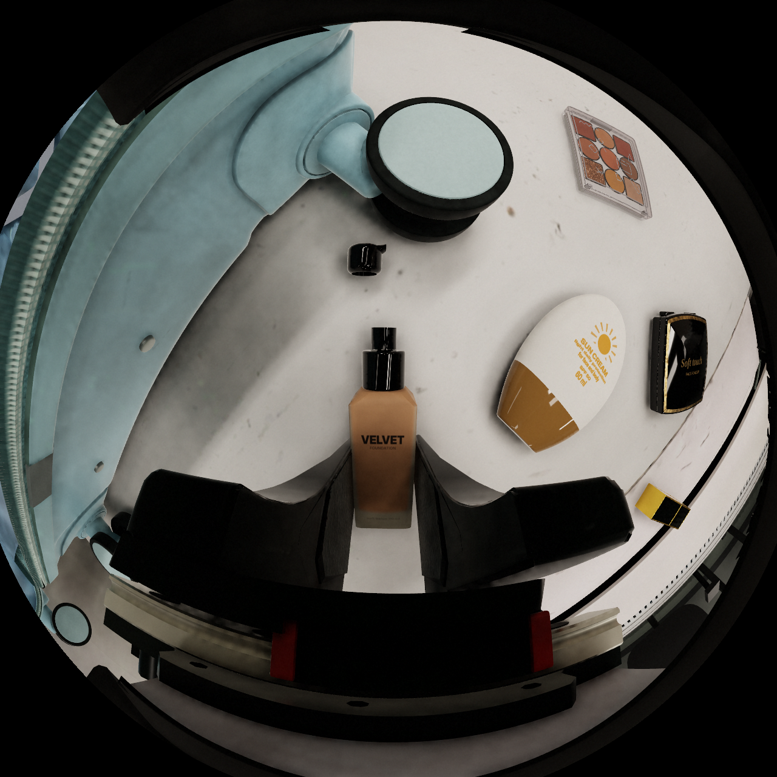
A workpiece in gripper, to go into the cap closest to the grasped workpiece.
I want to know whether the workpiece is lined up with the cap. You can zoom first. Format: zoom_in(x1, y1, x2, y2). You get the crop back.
zoom_in(250, 200, 470, 420)
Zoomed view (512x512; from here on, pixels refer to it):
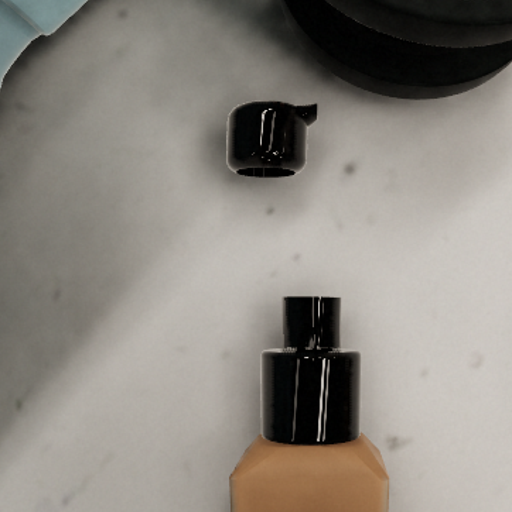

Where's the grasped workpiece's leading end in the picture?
[311, 297]

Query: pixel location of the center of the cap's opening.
[265, 172]

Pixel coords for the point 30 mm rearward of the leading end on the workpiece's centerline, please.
[311, 452]

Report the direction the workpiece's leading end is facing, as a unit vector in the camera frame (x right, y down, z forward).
[0.00, -0.98, -0.19]

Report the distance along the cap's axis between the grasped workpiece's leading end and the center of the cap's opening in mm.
23.6 mm

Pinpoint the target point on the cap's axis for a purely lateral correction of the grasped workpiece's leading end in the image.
[262, 296]

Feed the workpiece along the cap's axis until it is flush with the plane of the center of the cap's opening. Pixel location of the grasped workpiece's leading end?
[314, 174]

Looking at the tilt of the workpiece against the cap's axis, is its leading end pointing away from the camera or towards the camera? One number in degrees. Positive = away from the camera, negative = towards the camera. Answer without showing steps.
2
